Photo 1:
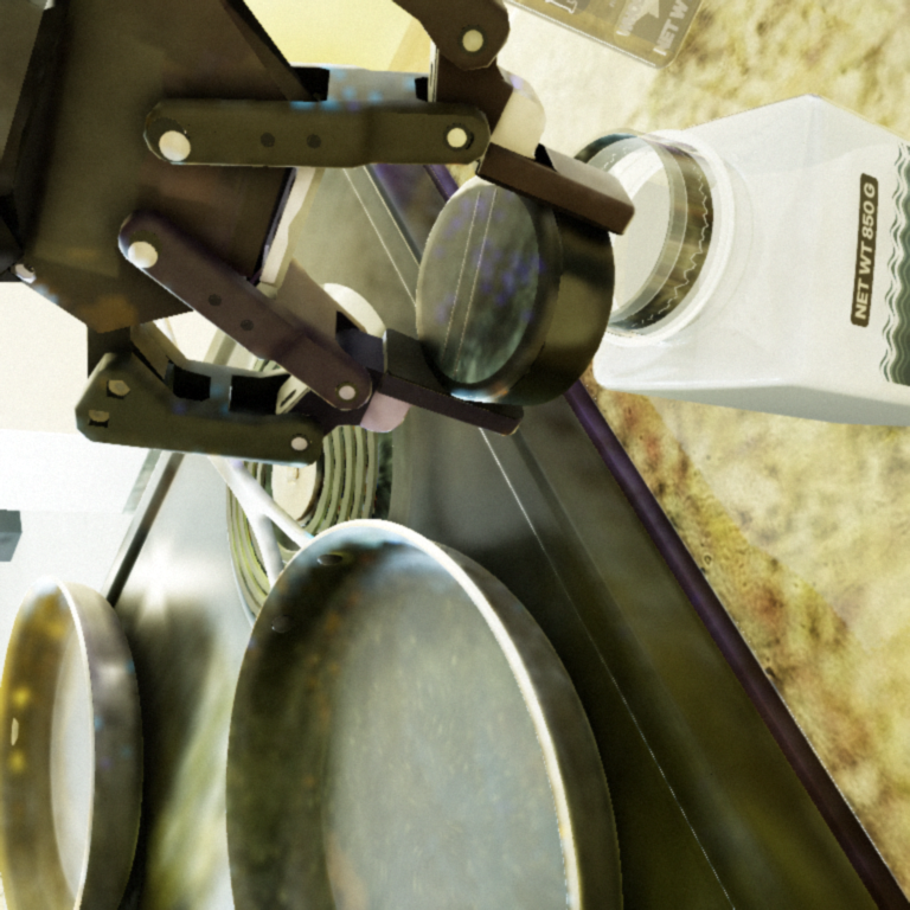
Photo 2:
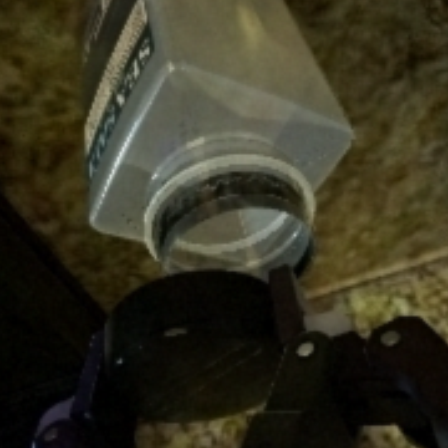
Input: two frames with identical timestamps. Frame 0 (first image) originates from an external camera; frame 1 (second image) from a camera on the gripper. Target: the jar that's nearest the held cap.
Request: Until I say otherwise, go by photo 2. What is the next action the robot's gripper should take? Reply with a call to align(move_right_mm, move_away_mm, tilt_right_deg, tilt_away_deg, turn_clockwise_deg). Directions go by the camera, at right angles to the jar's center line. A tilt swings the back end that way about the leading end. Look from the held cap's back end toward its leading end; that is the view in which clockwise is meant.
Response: align(17.0, -10.6, 2, 0, 0)
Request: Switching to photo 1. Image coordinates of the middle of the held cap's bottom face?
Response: [538, 296]
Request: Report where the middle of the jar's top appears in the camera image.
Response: [599, 227]
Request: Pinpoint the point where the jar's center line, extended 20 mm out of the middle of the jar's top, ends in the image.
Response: [538, 209]
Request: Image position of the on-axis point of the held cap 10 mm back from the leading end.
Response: [506, 290]
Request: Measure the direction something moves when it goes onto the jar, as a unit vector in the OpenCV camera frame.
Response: [0.80, 0.06, 0.59]
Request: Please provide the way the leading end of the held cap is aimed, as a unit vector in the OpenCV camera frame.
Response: [0.82, 0.05, 0.57]
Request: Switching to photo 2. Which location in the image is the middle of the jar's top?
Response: [240, 262]
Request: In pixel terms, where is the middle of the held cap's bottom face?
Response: [197, 325]
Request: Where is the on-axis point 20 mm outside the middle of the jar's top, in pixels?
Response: [255, 316]
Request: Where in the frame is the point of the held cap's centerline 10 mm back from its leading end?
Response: [201, 353]
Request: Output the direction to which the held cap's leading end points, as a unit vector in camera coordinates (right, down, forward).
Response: [-0.15, -0.75, 0.64]
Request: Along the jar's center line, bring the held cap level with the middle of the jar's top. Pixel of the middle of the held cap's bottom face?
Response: [191, 294]
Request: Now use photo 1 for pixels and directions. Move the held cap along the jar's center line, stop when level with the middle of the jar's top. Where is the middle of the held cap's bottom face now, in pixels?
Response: [572, 303]
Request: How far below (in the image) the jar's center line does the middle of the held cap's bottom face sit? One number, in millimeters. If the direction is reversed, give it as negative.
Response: 20.0
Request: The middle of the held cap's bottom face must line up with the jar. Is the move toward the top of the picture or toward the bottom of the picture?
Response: Up
